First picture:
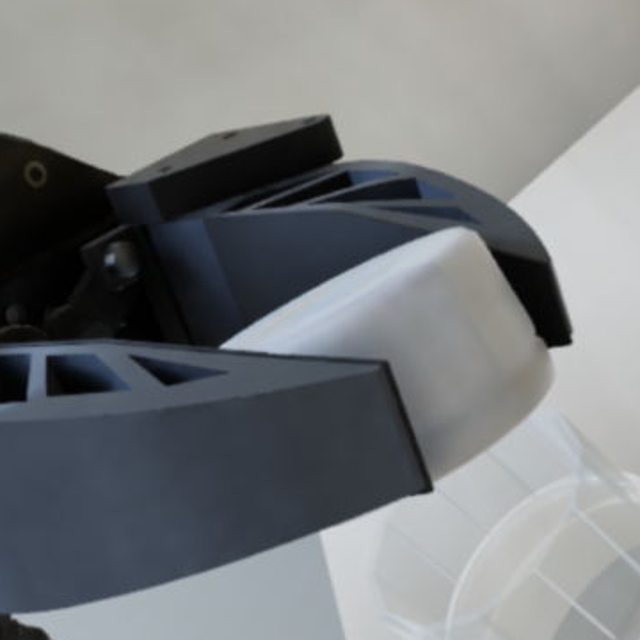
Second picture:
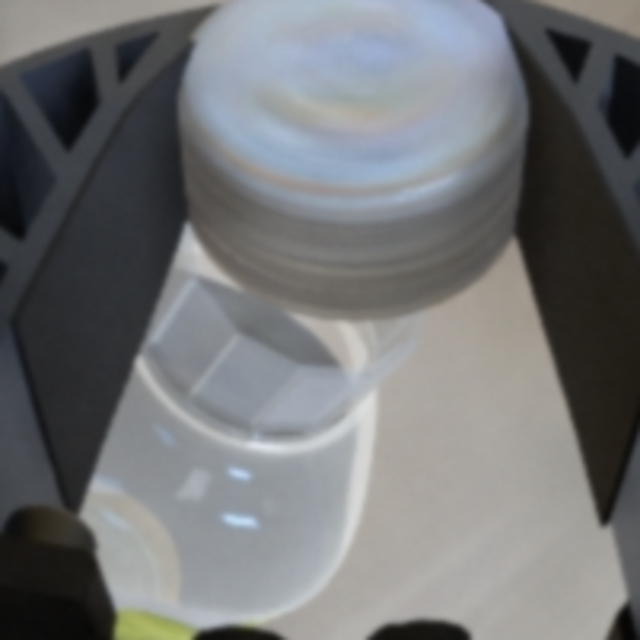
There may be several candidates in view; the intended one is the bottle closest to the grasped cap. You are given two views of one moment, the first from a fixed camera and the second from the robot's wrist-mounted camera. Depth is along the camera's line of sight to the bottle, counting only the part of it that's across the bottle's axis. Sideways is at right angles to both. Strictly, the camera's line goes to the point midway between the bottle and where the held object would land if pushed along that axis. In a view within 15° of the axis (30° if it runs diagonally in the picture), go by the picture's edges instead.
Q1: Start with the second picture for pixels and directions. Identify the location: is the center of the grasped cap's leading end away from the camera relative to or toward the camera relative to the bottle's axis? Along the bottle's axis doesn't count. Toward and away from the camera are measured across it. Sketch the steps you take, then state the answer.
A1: The second picture: leading end at [354, 185], bottle at [309, 263]
The first picture: leading end at [408, 445], bottle at [469, 513]
Let g be the gap along the axis, d the offset away from the second picture's camera, and s the offset to the right in the second picture
s ≈ -1.3 mm
In the second picture it looks 11.0 mm out along the axis: 0.68 g + 0.73 d + 0.01 s = 11.0
In the first picture it looks 11.1 mm out along the axis: 0.82 g - 0.57 d - 0.06 s = 11.1
Solving: g = 14.5 mm, d = 1.6 mm
Answer: away

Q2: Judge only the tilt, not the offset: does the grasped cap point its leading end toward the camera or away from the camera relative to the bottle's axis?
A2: away

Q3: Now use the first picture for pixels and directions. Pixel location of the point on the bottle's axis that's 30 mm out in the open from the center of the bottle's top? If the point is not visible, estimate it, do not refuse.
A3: [310, 376]

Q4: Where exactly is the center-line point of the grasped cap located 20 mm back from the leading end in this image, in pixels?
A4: [331, 302]

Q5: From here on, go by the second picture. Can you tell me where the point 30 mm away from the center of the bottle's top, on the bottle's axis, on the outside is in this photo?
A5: [417, 114]

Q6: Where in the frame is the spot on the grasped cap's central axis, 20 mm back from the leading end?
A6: [354, 66]

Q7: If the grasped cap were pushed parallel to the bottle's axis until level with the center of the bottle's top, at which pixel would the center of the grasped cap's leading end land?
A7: [306, 250]

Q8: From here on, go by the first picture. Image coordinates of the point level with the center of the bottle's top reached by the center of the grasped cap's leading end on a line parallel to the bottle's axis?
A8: [481, 509]
